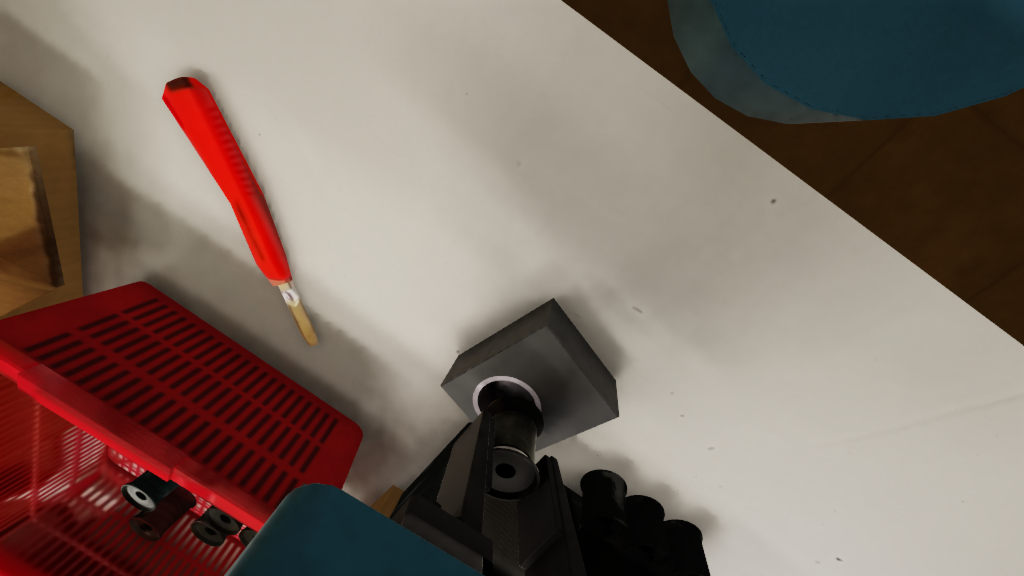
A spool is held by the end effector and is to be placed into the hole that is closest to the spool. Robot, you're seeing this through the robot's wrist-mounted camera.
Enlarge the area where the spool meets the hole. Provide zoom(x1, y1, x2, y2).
zoom(430, 330, 580, 480)
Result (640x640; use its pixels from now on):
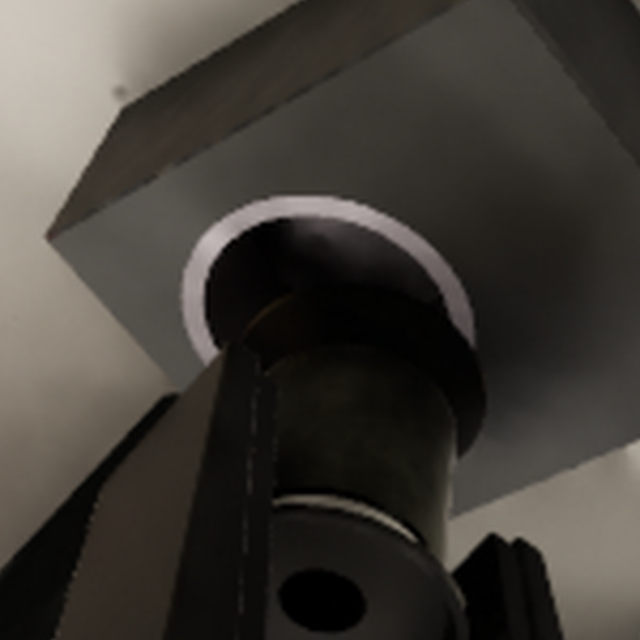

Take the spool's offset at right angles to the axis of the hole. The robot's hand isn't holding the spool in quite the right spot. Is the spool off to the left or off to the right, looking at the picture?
It's off to the right.

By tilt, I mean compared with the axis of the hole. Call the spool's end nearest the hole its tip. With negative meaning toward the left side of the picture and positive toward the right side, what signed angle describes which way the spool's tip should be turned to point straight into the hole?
+3.9°

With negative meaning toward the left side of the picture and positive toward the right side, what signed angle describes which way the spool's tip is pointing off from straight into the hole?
-3.9°

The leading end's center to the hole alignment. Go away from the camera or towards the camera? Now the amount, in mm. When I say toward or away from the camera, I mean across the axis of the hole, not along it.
towards, 4 mm

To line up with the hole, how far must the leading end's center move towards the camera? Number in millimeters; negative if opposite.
4
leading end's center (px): [359, 384]
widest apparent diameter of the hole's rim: 256 px
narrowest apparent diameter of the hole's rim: 197 px
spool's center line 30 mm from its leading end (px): [323, 593]
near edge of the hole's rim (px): [353, 222]
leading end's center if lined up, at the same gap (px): [317, 347]
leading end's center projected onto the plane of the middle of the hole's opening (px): [366, 358]
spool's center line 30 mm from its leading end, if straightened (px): [304, 587]
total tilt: 3.9°
